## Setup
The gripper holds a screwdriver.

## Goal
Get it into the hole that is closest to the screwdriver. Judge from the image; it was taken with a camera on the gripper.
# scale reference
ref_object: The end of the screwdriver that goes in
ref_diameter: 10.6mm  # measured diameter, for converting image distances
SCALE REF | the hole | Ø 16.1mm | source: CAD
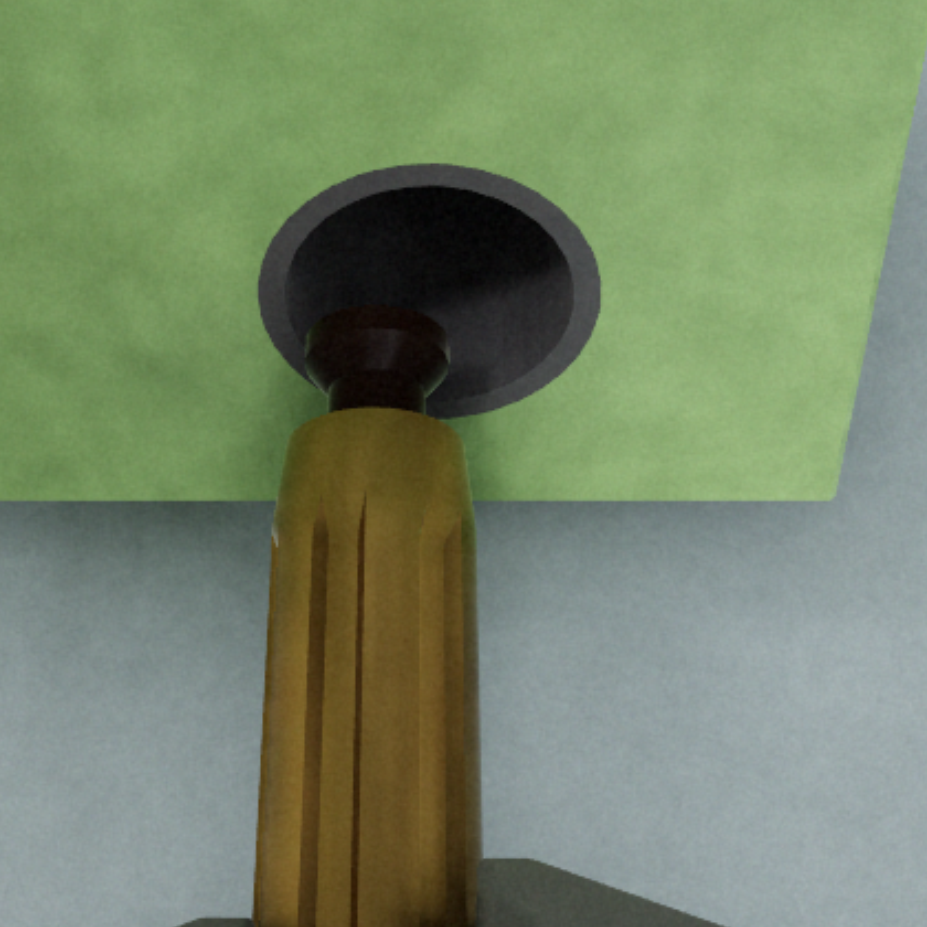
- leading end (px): (377, 338)
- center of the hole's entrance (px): (429, 299)
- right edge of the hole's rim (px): (574, 302)
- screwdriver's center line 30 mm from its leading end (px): (368, 898)
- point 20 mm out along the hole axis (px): (427, 585)
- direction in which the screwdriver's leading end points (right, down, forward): [0.01, -0.82, 0.58]
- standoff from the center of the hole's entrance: 1.4 mm
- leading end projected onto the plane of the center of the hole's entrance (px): (377, 322)
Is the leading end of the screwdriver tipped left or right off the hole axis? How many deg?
left, 1 degree
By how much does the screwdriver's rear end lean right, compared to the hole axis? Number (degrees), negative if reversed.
1
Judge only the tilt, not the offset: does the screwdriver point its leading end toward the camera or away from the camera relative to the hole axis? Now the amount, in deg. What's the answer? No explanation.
toward, 15 degrees
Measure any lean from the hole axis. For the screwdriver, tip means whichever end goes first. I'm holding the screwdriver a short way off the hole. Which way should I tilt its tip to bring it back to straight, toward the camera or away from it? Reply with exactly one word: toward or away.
away
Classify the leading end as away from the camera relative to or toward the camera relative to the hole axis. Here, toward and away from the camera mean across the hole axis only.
away
